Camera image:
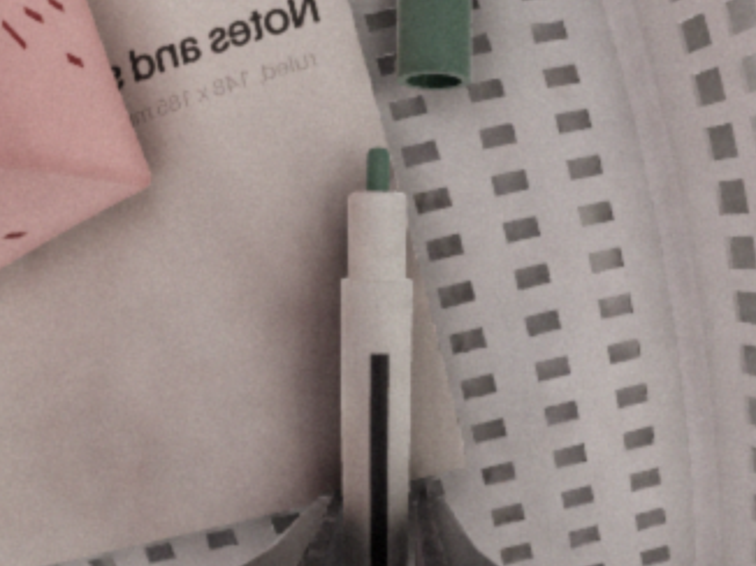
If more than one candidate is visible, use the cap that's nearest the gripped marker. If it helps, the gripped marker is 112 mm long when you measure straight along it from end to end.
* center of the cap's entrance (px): (434, 81)
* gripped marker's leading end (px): (378, 146)
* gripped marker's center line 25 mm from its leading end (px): (376, 290)
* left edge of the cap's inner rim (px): (405, 80)
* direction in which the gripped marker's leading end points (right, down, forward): [0.02, -0.95, -0.31]
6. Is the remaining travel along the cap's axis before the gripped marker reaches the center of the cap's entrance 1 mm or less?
no
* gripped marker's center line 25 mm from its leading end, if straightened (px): (377, 291)
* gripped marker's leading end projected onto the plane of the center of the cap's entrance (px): (379, 67)
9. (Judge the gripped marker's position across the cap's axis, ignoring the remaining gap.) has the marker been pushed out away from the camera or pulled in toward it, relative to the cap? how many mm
pulled in toward the camera, 9 mm
